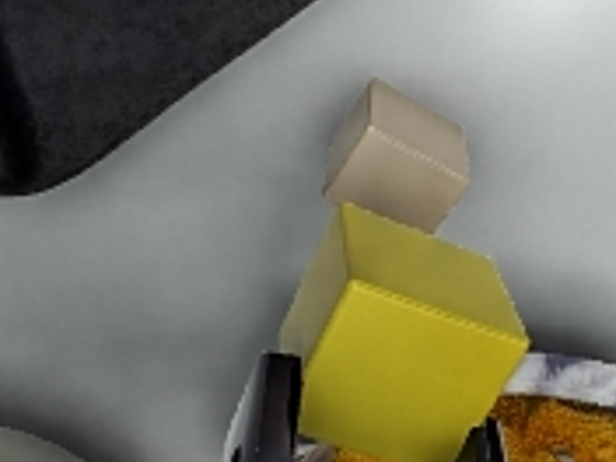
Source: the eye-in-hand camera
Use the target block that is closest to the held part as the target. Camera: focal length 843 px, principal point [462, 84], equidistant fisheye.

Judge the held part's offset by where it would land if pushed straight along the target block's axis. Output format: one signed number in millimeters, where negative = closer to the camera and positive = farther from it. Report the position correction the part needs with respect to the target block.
2.2
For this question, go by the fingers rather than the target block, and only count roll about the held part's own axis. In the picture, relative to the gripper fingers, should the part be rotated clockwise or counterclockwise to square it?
It should be rotated counterclockwise.
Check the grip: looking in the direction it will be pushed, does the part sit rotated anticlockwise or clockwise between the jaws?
It sits rotated clockwise between the jaws.
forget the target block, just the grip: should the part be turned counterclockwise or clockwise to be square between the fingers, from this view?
counterclockwise
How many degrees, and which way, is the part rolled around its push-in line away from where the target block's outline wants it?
6° counterclockwise.
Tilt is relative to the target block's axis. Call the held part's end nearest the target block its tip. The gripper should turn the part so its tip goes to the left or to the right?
So the tip goes to the right.
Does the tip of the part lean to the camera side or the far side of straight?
It leans to the far side, by 7°.
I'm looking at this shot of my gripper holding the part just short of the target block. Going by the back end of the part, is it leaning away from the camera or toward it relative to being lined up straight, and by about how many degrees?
Toward the camera, 7°
